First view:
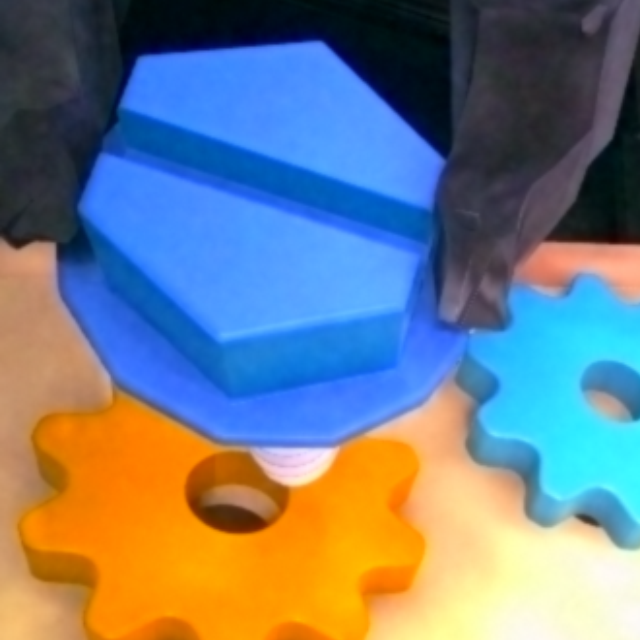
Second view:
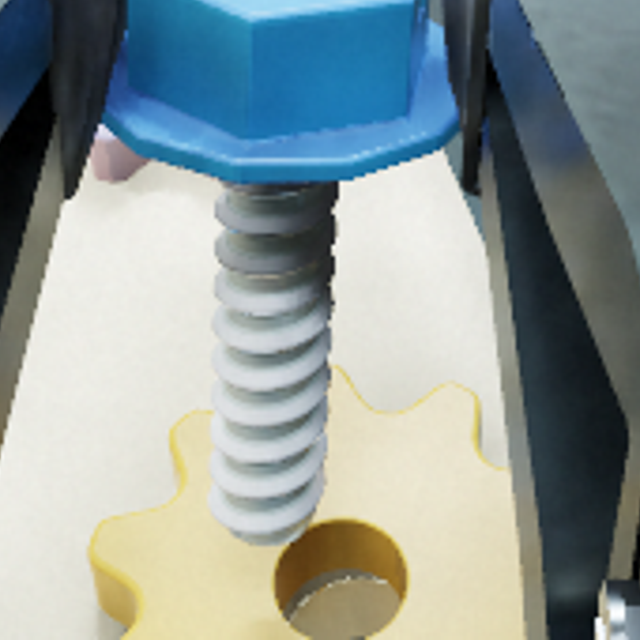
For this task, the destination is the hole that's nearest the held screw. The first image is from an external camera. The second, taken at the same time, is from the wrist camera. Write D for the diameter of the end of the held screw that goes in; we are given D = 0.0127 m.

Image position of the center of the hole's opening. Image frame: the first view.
[238, 490]

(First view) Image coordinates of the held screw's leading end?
[296, 447]

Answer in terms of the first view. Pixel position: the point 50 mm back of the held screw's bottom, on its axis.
[278, 252]

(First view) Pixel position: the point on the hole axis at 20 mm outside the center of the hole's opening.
[244, 405]

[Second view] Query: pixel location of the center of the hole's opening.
[340, 580]

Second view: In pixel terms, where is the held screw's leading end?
[266, 506]

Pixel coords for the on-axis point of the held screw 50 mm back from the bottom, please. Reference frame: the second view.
[281, 44]

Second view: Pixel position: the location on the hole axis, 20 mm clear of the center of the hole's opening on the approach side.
[331, 460]

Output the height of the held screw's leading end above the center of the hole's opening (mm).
13 mm

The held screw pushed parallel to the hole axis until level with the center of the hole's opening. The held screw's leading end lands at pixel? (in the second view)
[274, 581]

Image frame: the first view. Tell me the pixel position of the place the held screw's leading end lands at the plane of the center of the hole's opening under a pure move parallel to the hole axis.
[288, 498]

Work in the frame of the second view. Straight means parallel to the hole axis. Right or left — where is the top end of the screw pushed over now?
It is pushed over to the right.

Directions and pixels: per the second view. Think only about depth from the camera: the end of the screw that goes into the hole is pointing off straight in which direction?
Toward the camera

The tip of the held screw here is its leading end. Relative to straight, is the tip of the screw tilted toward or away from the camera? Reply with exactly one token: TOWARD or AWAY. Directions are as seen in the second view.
TOWARD
